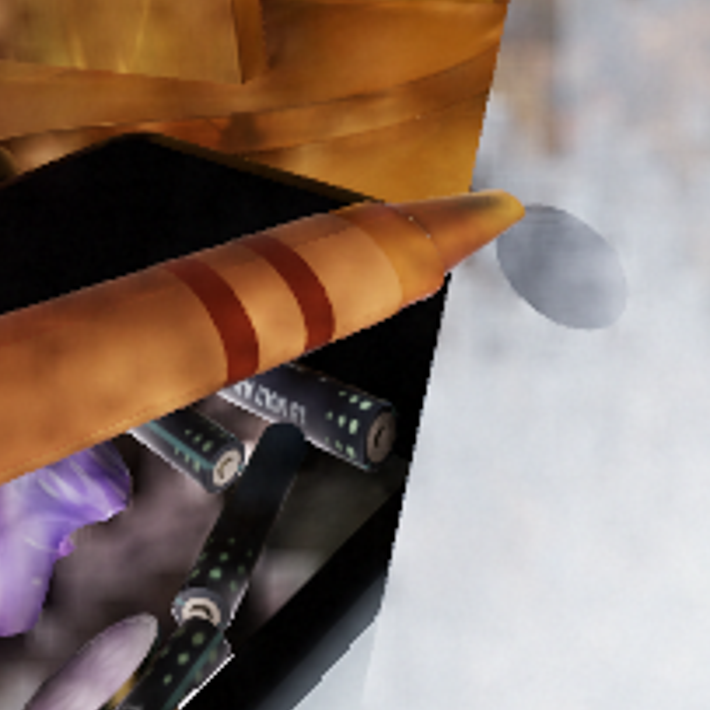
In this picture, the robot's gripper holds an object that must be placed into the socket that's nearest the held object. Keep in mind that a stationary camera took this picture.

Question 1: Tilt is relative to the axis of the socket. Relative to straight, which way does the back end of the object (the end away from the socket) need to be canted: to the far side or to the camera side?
Camera side

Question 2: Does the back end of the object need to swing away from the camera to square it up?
No

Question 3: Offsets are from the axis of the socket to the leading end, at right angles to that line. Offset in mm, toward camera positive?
-1 mm

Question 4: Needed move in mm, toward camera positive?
1 mm

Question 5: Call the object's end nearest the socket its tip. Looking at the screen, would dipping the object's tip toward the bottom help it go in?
Yes

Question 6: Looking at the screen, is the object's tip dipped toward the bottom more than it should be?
No

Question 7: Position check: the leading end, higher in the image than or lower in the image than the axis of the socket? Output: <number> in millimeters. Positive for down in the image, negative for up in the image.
-5
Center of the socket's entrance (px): (557, 264)
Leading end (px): (509, 204)
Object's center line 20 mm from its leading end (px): (276, 290)
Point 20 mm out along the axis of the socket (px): (346, 292)
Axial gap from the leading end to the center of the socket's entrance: 3 mm
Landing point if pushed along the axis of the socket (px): (539, 202)
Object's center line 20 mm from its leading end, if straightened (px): (287, 217)
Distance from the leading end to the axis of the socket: 5 mm
